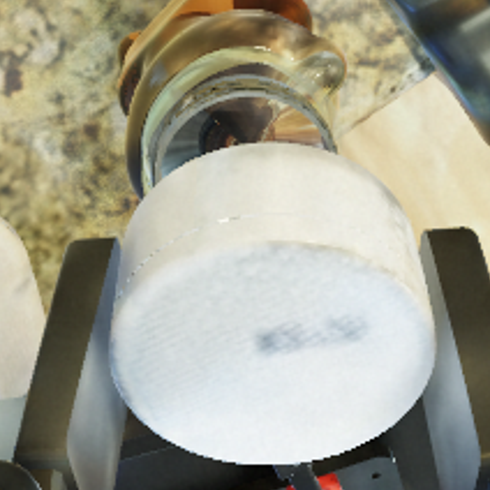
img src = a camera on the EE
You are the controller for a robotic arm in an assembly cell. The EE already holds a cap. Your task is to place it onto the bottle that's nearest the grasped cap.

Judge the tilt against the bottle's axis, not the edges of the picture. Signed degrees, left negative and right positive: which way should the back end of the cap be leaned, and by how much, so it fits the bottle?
+7°
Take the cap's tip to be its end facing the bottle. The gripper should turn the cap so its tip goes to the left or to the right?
So the tip goes to the left.
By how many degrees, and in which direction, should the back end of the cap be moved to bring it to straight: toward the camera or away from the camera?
11°, toward the camera
